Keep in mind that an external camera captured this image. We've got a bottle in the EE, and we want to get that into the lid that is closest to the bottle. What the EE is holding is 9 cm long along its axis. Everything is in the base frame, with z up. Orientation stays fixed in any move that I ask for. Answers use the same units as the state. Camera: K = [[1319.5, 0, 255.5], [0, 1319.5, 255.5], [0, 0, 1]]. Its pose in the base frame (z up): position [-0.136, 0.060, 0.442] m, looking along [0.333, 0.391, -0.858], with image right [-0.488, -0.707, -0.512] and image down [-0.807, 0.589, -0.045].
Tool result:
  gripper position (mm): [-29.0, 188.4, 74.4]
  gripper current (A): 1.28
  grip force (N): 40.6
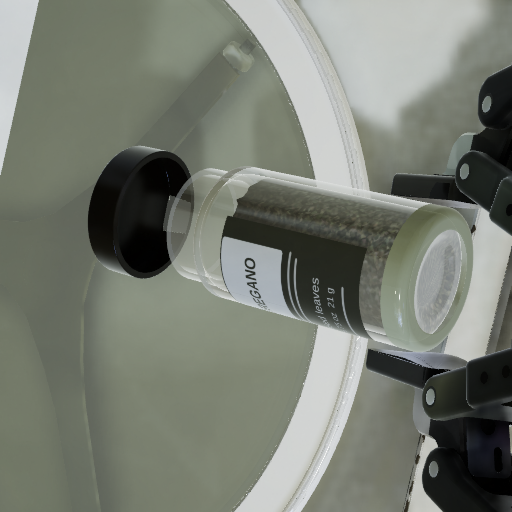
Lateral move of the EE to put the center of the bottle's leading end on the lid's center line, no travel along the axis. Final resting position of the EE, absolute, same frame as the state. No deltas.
[-29.9, 189.3, 71.5]
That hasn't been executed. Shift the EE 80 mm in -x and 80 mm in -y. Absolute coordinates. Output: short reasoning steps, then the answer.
Now at [-29.0, 188.4, 74.4]
Move by [-80.0, -80.0, 0.0]
x: -29.0 - 80.0 = -109.0
y: 188.4 - 80.0 = 108.4
z: 74.4 + 0.0 = 74.4
=> [-109.0, 108.4, 74.4]
